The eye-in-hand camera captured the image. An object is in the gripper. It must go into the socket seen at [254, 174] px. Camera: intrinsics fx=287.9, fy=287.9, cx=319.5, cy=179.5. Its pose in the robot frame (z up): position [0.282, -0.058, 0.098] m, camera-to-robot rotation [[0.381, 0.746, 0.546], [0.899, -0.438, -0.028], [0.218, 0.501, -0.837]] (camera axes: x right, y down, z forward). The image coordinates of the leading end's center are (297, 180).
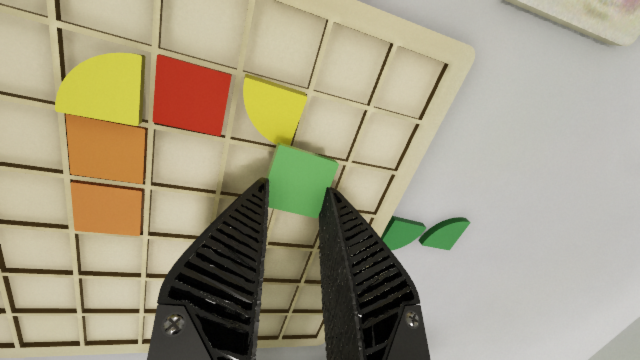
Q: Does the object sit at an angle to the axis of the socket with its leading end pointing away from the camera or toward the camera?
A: Away

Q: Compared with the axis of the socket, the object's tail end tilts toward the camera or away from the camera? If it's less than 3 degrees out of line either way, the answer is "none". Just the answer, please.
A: Toward

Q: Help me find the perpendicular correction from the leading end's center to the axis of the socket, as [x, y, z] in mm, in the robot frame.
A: [-1.1, -19.3, 0.0]

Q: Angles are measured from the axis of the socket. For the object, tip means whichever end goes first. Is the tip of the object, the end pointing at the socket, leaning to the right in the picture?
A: No

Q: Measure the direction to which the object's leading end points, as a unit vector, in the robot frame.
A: [0.14, -0.11, -0.98]

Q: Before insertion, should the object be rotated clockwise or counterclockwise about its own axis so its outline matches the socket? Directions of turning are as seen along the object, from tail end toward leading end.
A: Counterclockwise

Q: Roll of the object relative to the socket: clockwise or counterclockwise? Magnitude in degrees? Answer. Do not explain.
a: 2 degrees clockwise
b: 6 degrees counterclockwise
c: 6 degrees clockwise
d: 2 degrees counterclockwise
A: c

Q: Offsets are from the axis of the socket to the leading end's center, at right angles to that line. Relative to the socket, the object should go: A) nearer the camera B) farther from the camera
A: B

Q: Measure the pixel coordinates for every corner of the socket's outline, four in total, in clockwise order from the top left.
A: (229, 142), (290, 154), (276, 202), (219, 194)

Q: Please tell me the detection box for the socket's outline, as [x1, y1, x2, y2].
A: [219, 142, 290, 202]

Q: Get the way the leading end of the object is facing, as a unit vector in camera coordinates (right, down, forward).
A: [-0.26, -0.34, 0.90]

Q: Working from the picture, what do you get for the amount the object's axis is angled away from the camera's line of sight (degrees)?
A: 23 degrees

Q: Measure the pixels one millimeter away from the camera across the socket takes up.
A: 1.8

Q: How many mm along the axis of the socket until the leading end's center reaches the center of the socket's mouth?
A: 20.3 mm

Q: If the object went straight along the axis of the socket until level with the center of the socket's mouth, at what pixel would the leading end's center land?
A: (291, 159)
